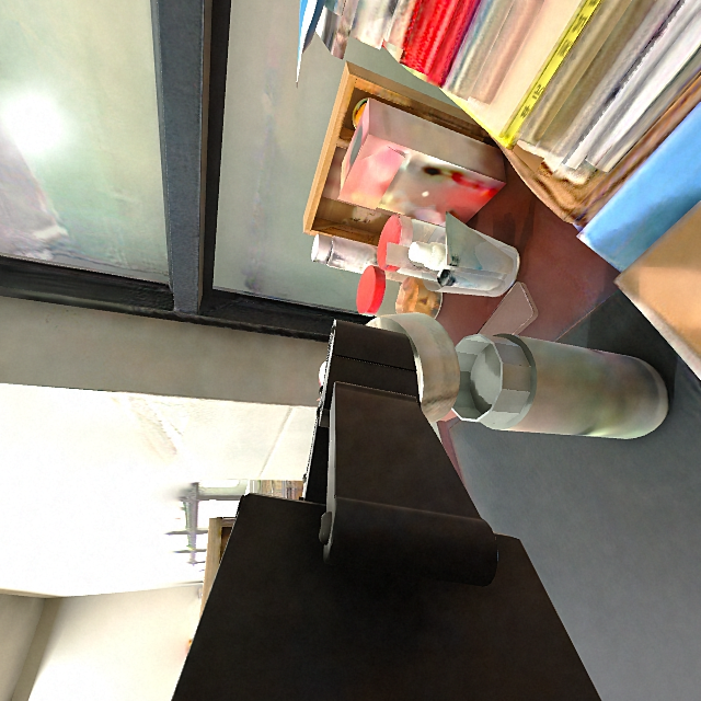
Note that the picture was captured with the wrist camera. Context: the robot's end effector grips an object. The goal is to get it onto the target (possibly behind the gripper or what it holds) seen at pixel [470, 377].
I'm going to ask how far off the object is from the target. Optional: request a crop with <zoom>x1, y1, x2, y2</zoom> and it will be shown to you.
<zoom>360, 220, 610, 470</zoom>
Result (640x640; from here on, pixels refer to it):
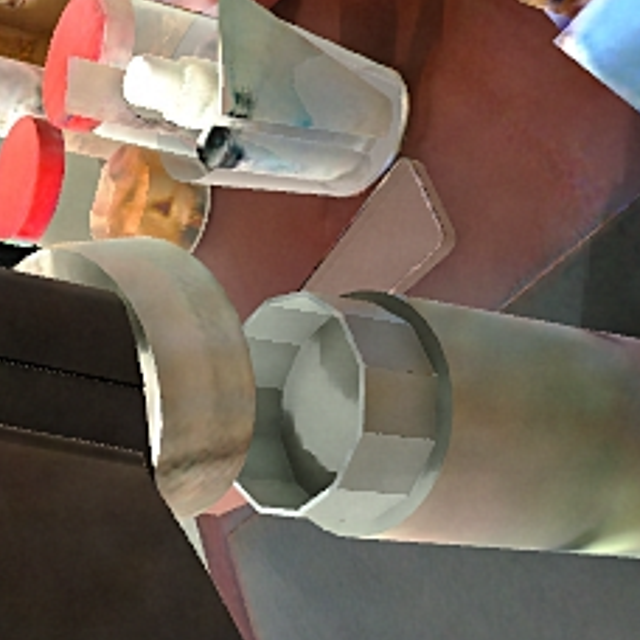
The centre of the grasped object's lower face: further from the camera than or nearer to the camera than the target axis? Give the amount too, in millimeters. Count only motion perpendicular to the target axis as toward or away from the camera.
nearer, 10 mm
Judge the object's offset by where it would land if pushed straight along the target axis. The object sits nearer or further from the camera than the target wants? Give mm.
Nearer, 10 mm.
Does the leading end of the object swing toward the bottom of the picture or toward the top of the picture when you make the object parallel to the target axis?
down
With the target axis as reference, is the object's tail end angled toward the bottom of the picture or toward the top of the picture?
down
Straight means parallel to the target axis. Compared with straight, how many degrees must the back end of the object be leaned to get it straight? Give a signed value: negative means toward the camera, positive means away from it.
+13°
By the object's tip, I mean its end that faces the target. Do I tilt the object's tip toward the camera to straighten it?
Yes.
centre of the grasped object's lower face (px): (143, 378)
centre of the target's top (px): (281, 403)
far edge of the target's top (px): (216, 394)
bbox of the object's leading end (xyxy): [56, 235, 255, 519]
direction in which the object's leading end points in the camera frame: [0.85, -0.10, 0.52]
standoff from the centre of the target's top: 44 mm
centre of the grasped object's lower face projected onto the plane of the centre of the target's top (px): (308, 400)
